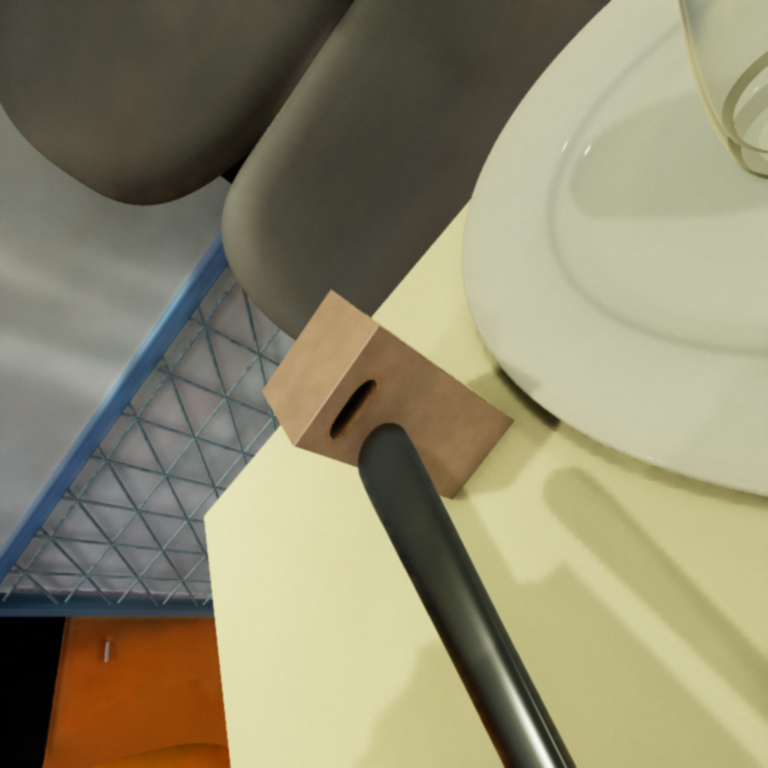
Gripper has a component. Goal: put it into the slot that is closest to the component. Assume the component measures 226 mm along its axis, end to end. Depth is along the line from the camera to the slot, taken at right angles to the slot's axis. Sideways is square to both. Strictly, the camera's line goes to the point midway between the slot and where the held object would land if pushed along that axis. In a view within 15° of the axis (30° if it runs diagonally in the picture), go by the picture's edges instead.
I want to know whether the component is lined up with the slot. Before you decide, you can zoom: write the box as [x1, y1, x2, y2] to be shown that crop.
[200, 280, 580, 660]
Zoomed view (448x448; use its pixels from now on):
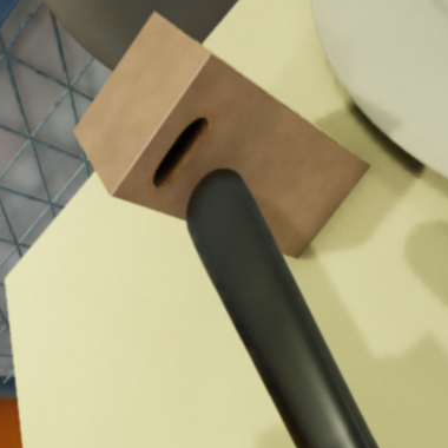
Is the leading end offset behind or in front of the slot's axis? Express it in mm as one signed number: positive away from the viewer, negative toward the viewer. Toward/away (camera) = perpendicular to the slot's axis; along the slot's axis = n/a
1.8
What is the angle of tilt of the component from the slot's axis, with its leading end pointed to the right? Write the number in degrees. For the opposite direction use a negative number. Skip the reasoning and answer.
9.0
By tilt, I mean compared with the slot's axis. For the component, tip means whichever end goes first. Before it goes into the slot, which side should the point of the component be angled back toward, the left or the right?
It should be angled back toward the left.
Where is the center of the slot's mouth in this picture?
(180, 153)
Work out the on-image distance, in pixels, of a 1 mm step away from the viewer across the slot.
2.6
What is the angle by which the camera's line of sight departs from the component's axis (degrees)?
44.2°
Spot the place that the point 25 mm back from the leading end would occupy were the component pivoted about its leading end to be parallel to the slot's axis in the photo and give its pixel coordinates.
(252, 239)
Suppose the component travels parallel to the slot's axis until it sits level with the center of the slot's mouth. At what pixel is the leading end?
(182, 157)
